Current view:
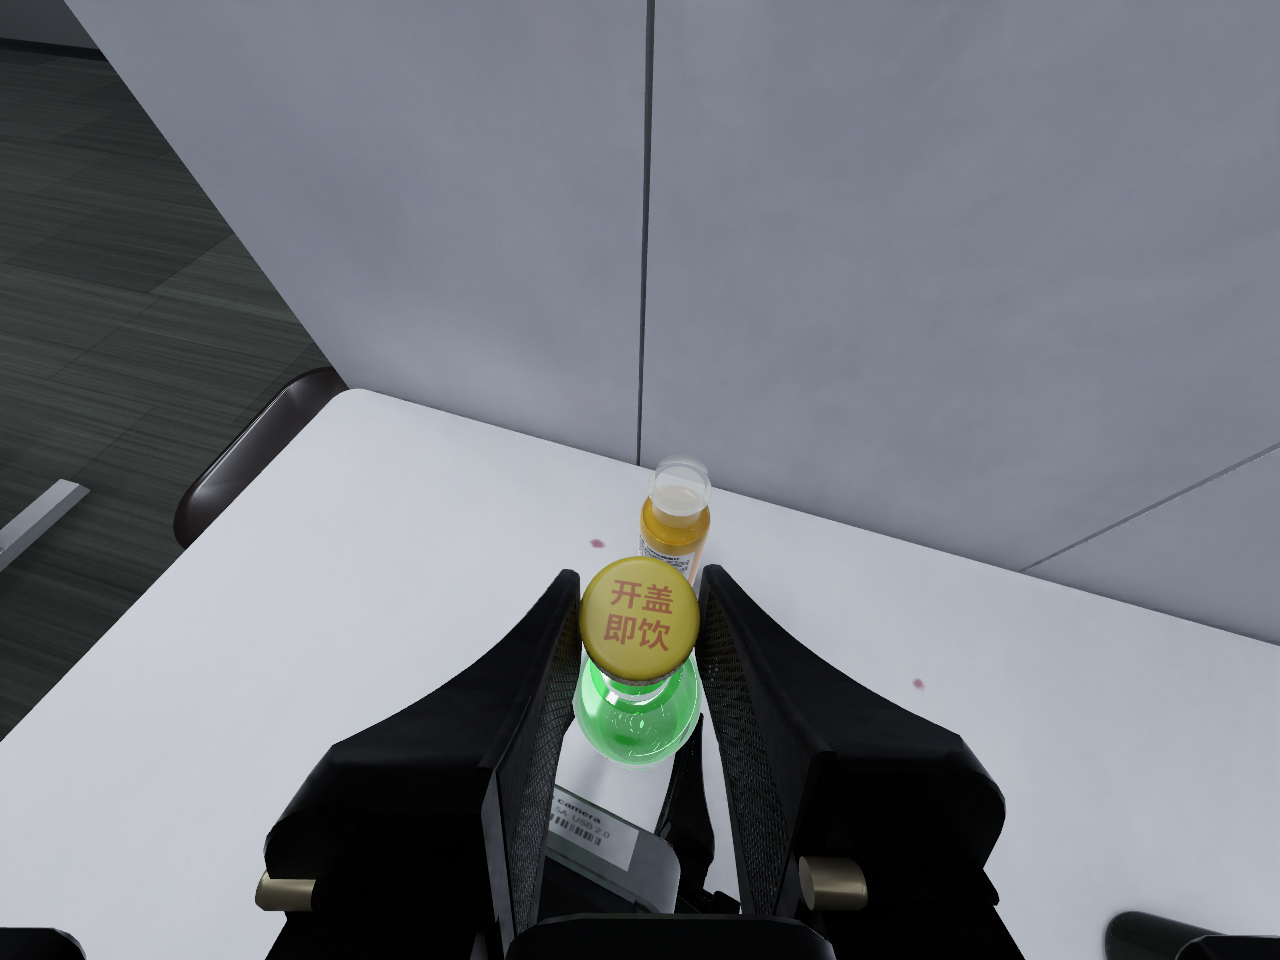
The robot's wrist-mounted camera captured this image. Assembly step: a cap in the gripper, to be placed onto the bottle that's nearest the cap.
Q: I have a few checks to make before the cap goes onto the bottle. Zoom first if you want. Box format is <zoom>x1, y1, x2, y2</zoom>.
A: <zoom>540, 560, 720, 740</zoom>
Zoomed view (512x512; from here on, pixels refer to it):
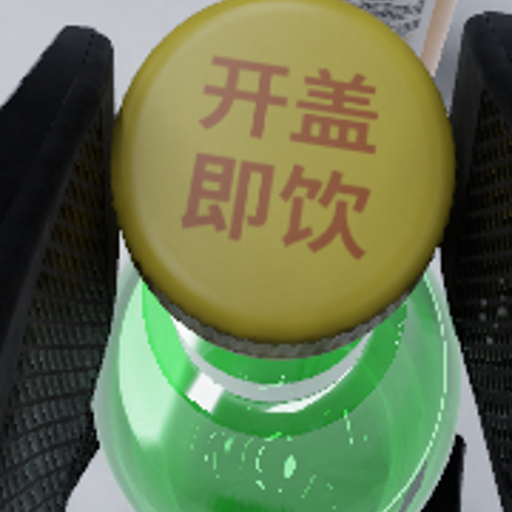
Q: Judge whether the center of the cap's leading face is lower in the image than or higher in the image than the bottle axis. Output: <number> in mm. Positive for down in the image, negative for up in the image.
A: 0
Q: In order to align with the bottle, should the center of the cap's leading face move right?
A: No
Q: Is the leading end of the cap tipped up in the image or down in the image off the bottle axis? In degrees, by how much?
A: 6° up
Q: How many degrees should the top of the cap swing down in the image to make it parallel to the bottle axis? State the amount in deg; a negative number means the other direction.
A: -6
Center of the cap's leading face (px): [280, 185]
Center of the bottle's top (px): [273, 261]
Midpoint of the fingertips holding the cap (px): [281, 104]
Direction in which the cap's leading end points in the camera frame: [-0.02, 0.45, 0.89]
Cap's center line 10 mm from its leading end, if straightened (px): [281, 154]
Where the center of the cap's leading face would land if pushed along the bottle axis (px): [278, 257]
